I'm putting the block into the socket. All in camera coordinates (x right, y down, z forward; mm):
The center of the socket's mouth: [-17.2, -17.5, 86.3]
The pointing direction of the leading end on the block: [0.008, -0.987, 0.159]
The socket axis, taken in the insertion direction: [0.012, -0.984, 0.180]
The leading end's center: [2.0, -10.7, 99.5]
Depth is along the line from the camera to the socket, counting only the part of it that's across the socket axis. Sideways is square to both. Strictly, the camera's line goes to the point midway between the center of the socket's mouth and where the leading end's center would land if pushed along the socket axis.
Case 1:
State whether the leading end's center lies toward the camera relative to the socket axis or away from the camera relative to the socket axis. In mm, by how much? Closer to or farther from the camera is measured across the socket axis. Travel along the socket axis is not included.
12.4 mm away
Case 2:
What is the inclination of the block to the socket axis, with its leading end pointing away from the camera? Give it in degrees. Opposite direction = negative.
-1
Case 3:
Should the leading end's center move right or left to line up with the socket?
Left
